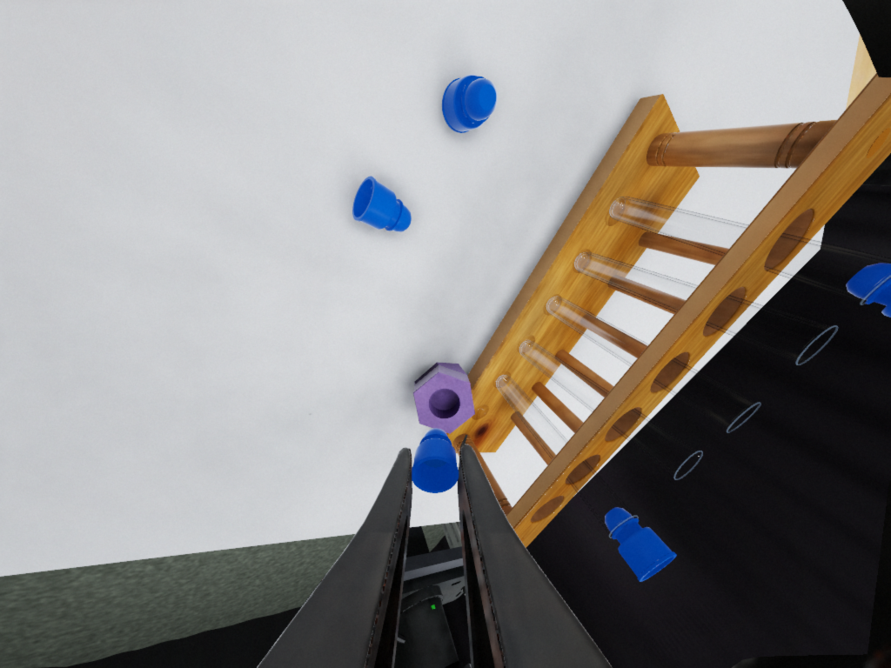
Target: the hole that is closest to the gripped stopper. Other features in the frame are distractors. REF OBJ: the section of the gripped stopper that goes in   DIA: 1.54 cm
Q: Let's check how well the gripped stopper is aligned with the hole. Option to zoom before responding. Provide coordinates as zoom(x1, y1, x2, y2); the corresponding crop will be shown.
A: zoom(360, 350, 500, 490)
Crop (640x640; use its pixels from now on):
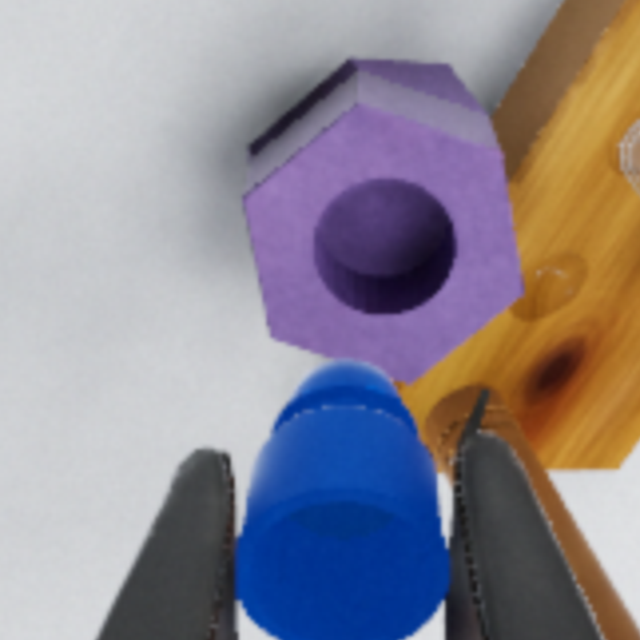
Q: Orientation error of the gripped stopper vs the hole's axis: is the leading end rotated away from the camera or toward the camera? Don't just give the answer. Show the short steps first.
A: If it were straight, the gripped stopper would be seen about 28° from end-on
It's seen about 40° from end-on
Its back end leans 40 - 28 = 12° away from the camera, so its leading end points toward the camera
So: Toward
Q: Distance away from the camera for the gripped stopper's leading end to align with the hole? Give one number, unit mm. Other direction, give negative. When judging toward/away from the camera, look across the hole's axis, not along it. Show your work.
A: Leading end at (346, 392), hole at (384, 247)
Gap along the axis ≈ 41.3 mm
Pushed straight in, it lands at (348, 224)
Its miss has a component of 23.3 px toward the camera
Scale that way ≈ 7.74 px/mm
Offset = 23.3 / 7.74 = 3.0 mm
So: 3.0
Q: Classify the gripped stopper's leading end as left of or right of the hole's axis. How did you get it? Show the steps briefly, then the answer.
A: Leading end at (346, 392), hole at (384, 247)
Gap along the axis ≈ 41.3 mm
Pushed straight in, it lands at (348, 224)
Its miss has a component of 35.2 px left
Scale that way ≈ 8.07 px/mm
Offset = 35.2 / 8.07 = 4.4 mm
So: Left
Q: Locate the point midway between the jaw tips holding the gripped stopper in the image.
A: (345, 490)
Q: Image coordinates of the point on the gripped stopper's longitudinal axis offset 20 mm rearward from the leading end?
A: (341, 575)
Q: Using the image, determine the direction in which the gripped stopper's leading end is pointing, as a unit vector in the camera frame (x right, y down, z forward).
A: [-0.02, -0.33, 0.94]
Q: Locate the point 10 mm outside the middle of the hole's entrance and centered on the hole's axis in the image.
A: (386, 280)
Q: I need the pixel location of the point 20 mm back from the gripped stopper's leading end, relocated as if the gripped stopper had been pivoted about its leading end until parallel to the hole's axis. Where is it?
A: (343, 527)
